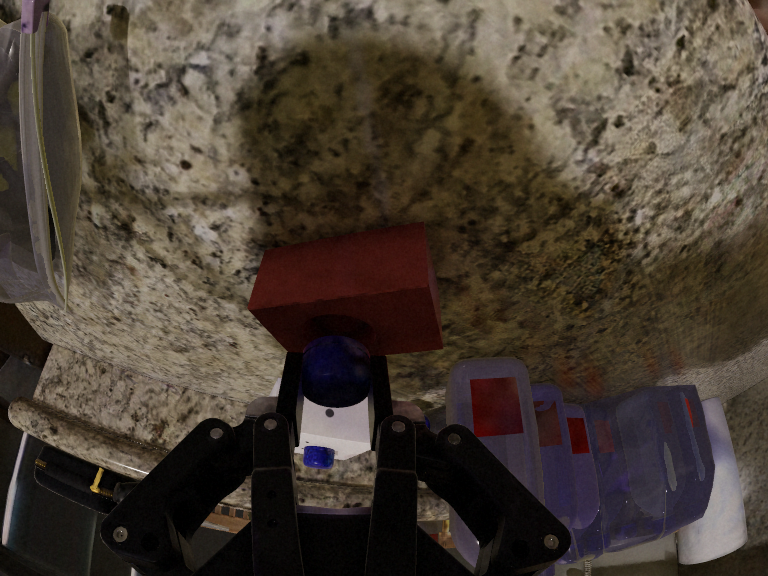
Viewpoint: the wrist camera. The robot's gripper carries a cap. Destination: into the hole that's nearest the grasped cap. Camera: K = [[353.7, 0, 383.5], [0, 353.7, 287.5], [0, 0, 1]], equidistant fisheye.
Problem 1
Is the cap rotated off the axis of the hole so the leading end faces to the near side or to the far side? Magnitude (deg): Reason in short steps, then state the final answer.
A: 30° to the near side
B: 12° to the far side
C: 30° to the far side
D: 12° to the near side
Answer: If it were straight, the cap would be seen about 64° from end-on
It's seen about 52° from end-on
Its tail end leans 64 - 52 = 12° to the near side, so its leading end points to the far side
So: B

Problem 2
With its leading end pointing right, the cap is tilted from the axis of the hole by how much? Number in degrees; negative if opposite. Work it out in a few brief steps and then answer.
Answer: Leading end at (336, 357)
10 mm back along its center line: (335, 375)
If it were straight, that would be at (334, 378)
The difference has a component of 1.2 px right
At about 2.29 px/mm, that's 1.2 / 2.29 = 0.5 mm
Its tail end leans asin(0.5 / 10) = 3° that way, so its leading end points left
So: -3

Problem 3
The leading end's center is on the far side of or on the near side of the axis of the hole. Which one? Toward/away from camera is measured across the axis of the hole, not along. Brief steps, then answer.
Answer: Leading end at (336, 357), hole at (338, 334)
Gap along the axis ≈ 10.1 mm
Pushed straight in, it lands at (338, 338)
Its miss has a component of 3.8 px to the far side
Scale that way ≈ 1.06 px/mm
Offset = 3.8 / 1.06 = 3.6 mm
So: Far side

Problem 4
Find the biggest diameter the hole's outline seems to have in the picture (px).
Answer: 74

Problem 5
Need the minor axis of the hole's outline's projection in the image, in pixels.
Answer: 37

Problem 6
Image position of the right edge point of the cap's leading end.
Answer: (369, 360)

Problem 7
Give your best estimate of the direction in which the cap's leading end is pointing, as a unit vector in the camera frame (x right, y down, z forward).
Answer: [-0.06, -0.65, 0.76]

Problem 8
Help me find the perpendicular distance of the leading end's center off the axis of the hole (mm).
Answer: 3.6
